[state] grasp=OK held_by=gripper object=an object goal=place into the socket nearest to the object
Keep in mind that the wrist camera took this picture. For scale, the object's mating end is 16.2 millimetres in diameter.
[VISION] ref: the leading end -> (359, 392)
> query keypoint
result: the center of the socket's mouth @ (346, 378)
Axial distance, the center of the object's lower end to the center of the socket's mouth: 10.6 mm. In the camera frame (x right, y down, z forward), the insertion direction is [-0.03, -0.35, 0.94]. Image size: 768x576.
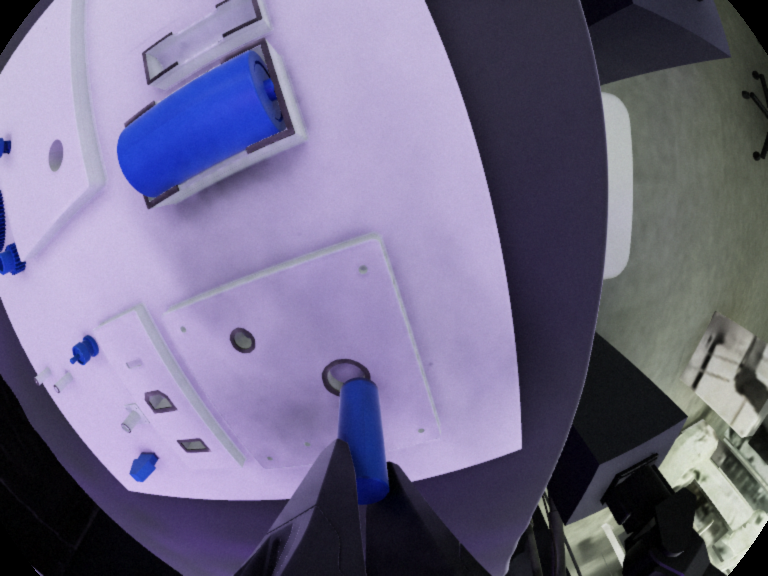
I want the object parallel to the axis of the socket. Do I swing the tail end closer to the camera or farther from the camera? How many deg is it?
farther, 1°
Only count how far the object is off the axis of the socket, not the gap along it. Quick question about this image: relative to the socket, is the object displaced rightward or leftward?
It's displaced rightward.
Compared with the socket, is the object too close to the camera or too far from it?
Too close
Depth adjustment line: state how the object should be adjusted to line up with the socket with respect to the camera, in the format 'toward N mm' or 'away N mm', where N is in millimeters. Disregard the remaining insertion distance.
away 1.8 mm
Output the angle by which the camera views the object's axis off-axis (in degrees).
38°
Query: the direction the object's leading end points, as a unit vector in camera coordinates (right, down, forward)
[-0.08, -0.33, 0.94]
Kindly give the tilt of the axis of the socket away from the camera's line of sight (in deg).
38°
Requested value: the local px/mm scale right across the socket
2.2
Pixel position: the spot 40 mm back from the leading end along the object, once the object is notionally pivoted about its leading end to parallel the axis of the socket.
(356, 469)
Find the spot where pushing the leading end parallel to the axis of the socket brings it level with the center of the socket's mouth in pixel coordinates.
(360, 377)
